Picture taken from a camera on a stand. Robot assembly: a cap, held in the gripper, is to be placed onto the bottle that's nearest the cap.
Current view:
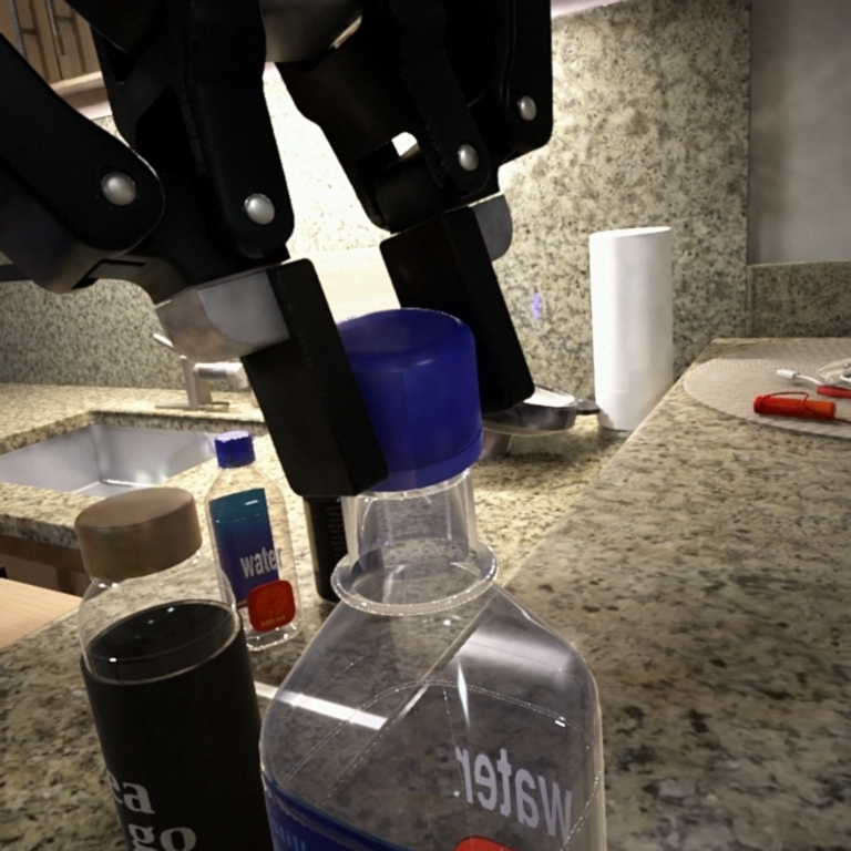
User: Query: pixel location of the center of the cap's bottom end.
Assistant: [401, 449]
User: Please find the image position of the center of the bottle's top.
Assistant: [405, 476]
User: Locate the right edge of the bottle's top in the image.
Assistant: [471, 468]
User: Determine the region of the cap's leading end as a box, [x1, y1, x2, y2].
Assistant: [320, 413, 483, 493]
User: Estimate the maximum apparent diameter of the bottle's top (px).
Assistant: 134 px
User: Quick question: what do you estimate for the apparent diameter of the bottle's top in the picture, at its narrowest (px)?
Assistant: 45 px
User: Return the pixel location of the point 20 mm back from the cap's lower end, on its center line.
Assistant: [389, 349]
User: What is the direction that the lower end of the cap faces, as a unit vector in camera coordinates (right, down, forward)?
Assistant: [0.10, 0.89, 0.44]
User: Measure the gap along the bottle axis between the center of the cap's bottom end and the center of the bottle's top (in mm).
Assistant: 5.4 mm
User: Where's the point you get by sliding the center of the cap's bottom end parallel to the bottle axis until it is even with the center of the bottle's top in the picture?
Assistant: [404, 477]
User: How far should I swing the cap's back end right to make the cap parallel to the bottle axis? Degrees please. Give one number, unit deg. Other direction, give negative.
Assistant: 0.6
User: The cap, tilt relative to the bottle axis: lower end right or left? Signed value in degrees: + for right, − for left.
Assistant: 0.6
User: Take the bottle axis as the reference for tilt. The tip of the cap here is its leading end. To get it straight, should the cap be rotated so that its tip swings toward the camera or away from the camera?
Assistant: Toward the camera
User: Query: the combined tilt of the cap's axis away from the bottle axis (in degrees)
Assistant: 10.5°
